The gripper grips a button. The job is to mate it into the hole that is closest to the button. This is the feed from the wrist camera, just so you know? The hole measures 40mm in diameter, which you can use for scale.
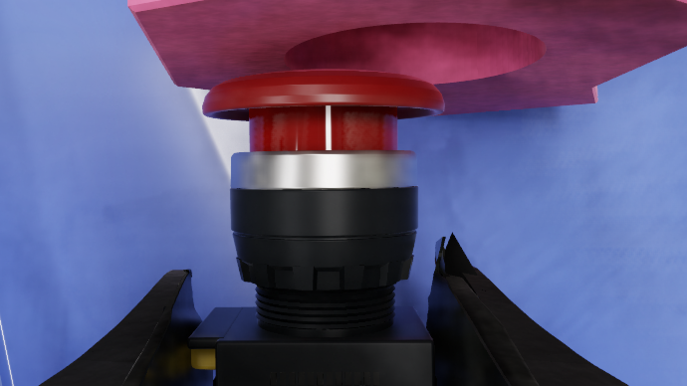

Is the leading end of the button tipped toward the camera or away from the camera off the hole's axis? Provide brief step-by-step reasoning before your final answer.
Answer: If it were straight, the button would be seen about 78° from end-on
It's seen about 83° from end-on
Its rear end leans 83 - 78 = 5° away from the camera, so its leading end points toward the camera
Answer: Toward

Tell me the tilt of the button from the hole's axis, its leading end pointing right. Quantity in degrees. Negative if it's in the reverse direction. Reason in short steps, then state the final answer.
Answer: Leading end at (322, 74)
30 mm back along its center line: (324, 267)
If it were straight, that would be at (324, 268)
The difference has a component of 0.5 px left
At about 6.47 px/mm, that's 0.5 / 6.47 = 0.1 mm
Its rear end leans asin(0.1 / 30) = 0° that way
Answer: 0
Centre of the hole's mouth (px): (411, 59)
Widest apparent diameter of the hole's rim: 262 px
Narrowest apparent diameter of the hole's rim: 62 px
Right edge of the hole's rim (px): (542, 56)
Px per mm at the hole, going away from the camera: 1.6
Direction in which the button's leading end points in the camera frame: [-0.01, -1.00, -0.01]
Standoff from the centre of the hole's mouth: 2.3 mm
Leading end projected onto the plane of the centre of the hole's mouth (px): (322, 60)
